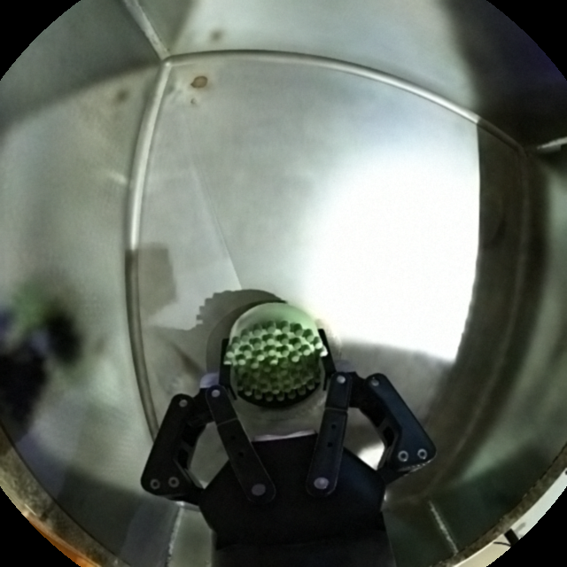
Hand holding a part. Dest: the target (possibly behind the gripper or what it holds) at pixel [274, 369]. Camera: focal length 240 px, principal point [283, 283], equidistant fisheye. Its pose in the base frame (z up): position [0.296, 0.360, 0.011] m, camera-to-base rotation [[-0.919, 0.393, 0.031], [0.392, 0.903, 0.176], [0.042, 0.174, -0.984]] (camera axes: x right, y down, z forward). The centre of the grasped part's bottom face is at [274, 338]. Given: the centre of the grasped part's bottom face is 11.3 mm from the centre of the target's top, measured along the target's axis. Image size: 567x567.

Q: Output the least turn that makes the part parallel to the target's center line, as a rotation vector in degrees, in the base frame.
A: [14, -4, 0]
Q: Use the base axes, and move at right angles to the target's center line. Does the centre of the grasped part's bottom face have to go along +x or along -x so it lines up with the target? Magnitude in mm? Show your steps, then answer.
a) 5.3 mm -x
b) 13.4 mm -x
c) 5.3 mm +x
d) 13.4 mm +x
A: Move right ≈ -0.4 mm, along [-0.92, 0.40, 0.00]
Move farther from the camera ≈ 32.6 mm, along [0.40, 0.92, 0.00]
x: -0.4 × -0.92 + 32.6 × 0.4 = 13.4 mm
So: d
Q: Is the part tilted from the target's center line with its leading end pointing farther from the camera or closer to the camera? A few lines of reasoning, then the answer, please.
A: If it were straight, the part would be seen about 23° from end-on
It's seen about 37° from end-on
Its rear end leans 37 - 23 = 14° farther from the camera, so its leading end points closer to the camera
So: closer
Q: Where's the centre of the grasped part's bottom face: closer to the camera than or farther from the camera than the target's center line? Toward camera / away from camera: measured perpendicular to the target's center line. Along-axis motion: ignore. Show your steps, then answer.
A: Leading end at [274, 338], target at [274, 369]
Gap along the axis ≈ 11.3 mm
Pushed straight on, it lands at [274, 332]
Its miss has a component of 36.9 px closer to the camera
Scale that way ≈ 1.13 px/mm
Offset = 36.9 / 1.13 = 32.7 mm
So: closer
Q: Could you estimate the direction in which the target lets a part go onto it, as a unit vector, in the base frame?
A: [0.00, 0.00, -1.00]
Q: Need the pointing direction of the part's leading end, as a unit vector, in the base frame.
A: [-0.07, -0.24, -0.97]
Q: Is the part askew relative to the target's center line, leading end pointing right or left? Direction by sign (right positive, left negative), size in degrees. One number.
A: -2
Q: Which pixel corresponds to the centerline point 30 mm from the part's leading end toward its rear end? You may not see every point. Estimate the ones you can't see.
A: [276, 367]
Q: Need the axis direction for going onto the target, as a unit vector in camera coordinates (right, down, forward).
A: [-0.04, -0.17, 0.98]
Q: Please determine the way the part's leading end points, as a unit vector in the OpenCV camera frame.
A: [-0.07, -0.41, 0.91]
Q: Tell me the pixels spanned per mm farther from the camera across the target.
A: 1.0
